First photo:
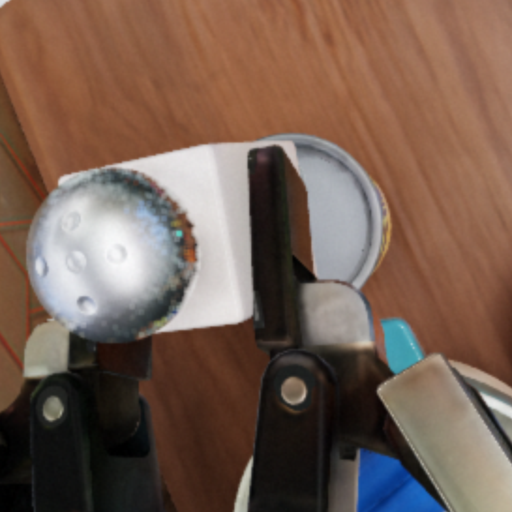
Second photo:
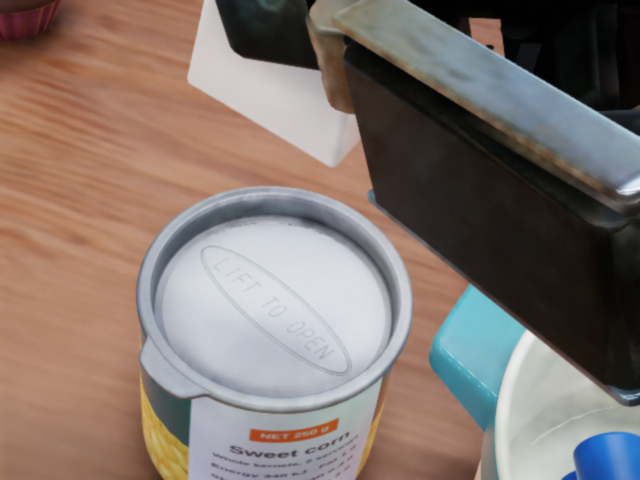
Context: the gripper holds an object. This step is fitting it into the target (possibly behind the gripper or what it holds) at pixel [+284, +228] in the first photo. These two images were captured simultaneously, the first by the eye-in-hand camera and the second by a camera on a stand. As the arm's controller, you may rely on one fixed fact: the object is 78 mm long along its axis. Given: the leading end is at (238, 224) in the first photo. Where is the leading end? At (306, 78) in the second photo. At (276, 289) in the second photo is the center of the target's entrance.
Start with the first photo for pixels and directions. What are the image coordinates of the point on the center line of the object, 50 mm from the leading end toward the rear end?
(159, 243)
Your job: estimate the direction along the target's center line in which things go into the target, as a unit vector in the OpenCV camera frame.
[0.34, -0.03, 0.94]
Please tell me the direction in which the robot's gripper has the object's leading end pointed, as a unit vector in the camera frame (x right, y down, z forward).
[0.32, -0.09, 0.94]
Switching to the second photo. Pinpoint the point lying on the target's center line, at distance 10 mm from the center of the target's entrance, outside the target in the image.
(279, 264)
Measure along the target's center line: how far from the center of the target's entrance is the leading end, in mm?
65.7 mm
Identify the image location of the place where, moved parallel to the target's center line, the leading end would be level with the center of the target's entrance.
(282, 277)
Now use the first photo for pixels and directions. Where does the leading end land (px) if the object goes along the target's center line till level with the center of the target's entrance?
(295, 223)
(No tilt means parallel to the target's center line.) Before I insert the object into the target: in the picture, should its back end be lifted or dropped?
Lifted
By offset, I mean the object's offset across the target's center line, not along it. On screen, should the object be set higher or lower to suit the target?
lower
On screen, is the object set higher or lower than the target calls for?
higher
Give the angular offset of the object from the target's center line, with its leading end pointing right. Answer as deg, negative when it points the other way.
-1
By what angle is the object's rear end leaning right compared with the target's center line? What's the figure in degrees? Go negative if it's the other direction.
1
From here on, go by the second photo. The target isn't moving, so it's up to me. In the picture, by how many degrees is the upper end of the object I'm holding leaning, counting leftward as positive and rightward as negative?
-4°
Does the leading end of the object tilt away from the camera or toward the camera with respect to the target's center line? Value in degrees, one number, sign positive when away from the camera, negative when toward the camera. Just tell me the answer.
1
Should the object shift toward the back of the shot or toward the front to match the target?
Toward the front
